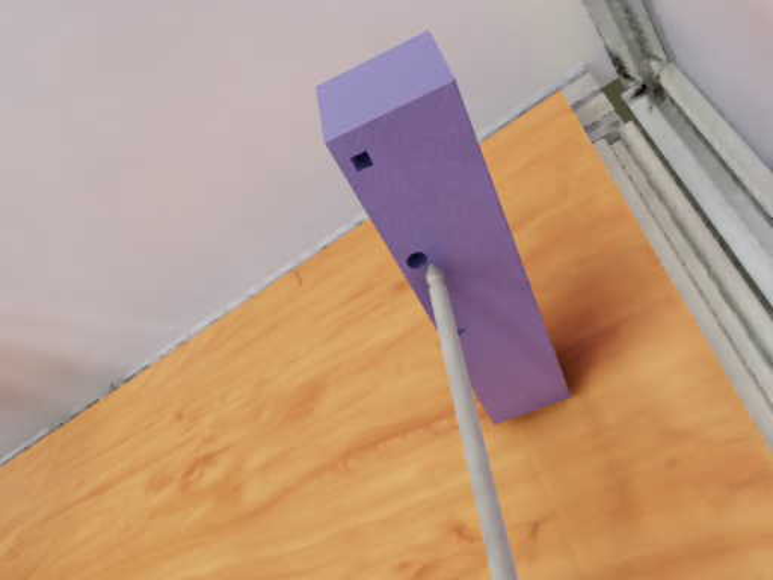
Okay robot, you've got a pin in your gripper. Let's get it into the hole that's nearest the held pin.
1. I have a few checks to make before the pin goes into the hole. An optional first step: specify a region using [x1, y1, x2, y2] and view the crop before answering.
[380, 210, 540, 370]
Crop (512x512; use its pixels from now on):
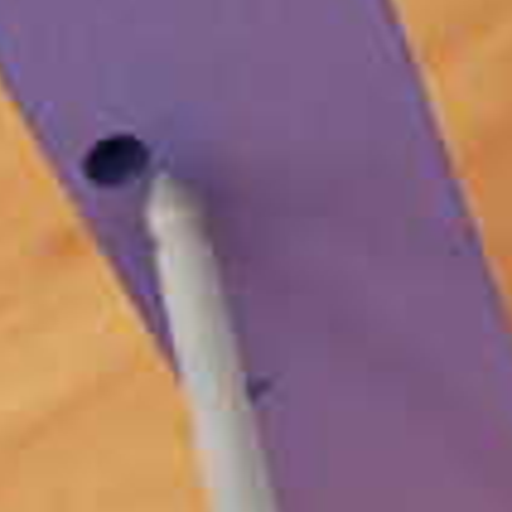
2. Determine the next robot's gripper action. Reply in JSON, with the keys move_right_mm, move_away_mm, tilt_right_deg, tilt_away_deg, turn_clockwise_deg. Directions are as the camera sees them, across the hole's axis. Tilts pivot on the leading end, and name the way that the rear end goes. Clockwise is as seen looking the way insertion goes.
{"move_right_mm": -4.7, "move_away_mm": -4.4, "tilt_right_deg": 3, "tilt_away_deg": -1, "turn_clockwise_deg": 0}
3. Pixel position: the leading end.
[166, 178]
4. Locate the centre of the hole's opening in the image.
[117, 161]
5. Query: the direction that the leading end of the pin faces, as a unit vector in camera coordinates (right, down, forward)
[-0.11, -0.72, 0.68]
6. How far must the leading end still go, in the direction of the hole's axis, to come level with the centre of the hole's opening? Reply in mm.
0 mm
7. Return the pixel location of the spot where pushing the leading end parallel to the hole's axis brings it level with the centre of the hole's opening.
[165, 177]
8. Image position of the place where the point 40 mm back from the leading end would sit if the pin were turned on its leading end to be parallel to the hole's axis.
[251, 453]
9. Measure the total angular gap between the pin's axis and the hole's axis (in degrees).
3 degrees
